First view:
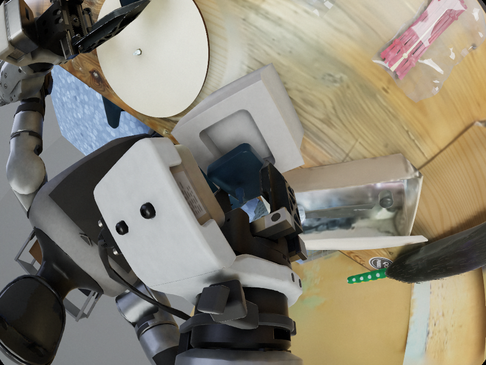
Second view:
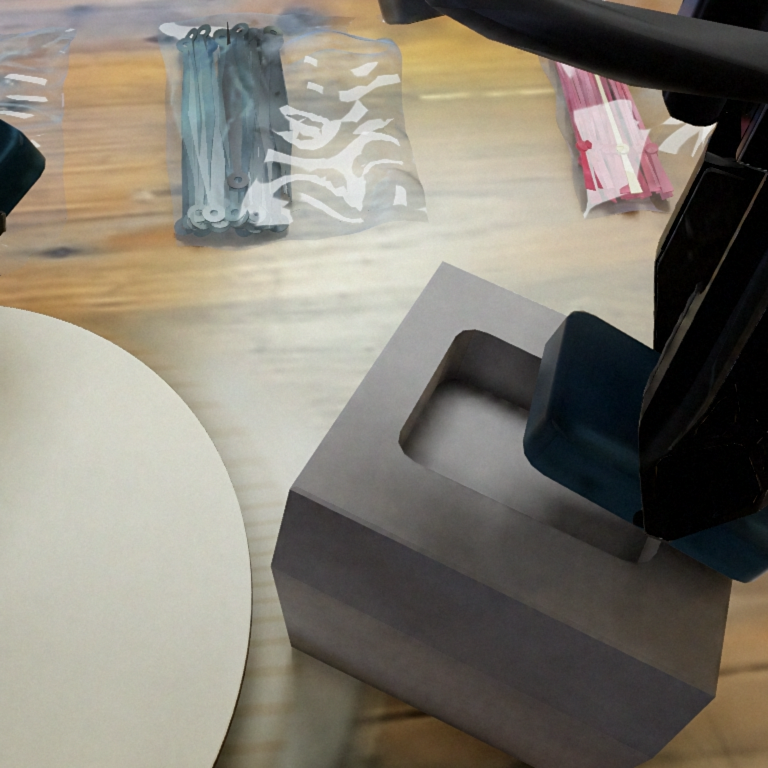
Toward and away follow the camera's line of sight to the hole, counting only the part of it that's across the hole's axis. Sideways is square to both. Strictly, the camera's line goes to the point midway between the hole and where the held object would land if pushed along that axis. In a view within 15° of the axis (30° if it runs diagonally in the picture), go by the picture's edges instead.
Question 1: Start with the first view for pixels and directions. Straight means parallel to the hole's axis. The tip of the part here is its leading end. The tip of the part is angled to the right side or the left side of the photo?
It is angled to the left side.

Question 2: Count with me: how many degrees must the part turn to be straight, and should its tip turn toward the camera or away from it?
7 degrees, away from the camera.

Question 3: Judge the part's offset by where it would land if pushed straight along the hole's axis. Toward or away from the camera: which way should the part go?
Toward the camera

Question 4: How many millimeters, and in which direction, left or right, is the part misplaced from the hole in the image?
7.0 mm, right

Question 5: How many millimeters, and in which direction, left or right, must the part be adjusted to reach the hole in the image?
7.0 mm, left

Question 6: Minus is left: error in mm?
7.0 mm

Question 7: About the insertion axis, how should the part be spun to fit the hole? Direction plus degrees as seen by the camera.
CW 6°

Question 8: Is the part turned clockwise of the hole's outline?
No.

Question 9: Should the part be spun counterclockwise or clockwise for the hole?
Clockwise
